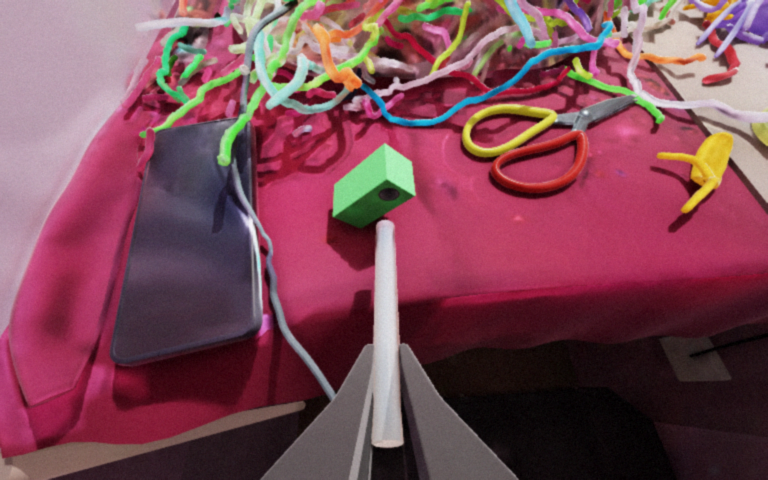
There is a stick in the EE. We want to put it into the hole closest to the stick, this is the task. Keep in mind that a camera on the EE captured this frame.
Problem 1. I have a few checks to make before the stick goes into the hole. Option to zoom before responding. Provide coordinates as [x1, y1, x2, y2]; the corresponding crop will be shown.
[290, 160, 450, 320]
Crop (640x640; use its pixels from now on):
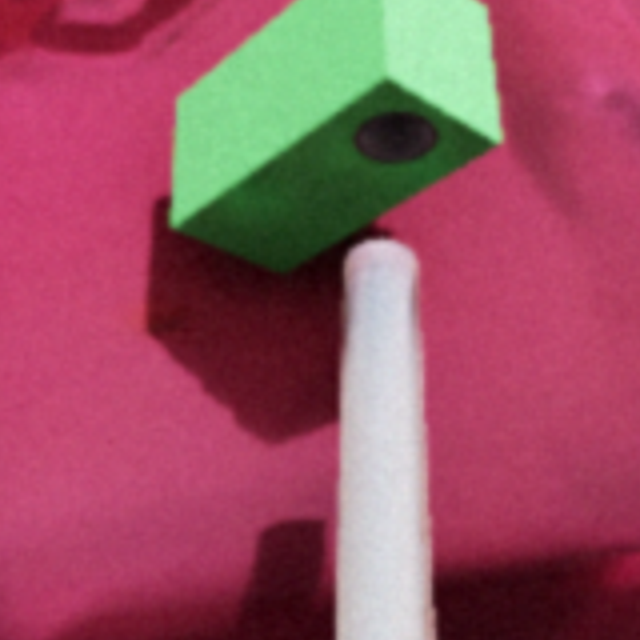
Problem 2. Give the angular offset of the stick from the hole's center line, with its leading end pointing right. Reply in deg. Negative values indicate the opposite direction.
+1
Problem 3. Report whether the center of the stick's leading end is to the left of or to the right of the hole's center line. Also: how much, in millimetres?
3.1 mm left
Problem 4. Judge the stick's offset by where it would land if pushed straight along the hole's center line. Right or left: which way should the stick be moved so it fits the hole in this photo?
right
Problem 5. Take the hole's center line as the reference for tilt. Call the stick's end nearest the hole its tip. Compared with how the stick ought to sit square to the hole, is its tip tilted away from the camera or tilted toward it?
Away from the camera
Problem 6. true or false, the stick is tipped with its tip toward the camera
false
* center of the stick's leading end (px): (380, 266)
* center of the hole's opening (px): (396, 138)
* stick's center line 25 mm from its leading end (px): (382, 407)
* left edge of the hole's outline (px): (358, 140)
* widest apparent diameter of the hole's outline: 74 px
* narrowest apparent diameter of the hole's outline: 44 px
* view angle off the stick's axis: 43°
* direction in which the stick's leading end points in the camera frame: [0.00, -0.72, 0.70]
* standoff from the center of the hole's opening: 21.3 mm
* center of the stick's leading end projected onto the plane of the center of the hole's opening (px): (374, 139)
